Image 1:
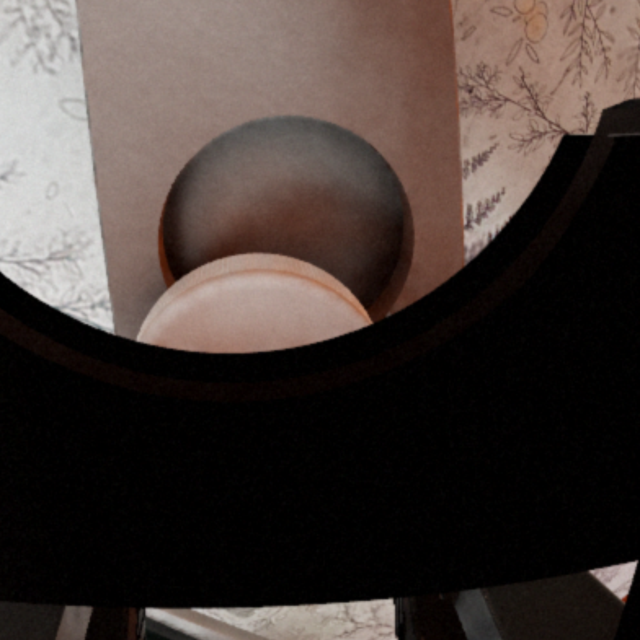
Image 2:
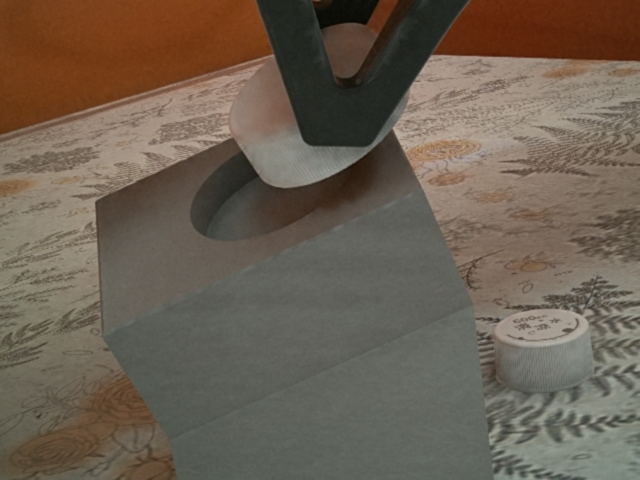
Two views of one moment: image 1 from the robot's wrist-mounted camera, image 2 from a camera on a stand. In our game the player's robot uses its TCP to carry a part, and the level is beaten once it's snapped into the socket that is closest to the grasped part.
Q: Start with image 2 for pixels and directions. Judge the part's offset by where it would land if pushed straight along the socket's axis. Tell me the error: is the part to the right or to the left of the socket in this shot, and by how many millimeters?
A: To the right, 18 millimeters

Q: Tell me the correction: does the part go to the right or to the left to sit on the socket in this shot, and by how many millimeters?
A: To the left, 18 millimeters

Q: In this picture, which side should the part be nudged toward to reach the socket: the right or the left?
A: It should be nudged toward the left.

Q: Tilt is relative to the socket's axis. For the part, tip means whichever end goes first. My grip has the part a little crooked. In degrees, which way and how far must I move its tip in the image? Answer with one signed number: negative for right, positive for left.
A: 8°

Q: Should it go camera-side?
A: No.
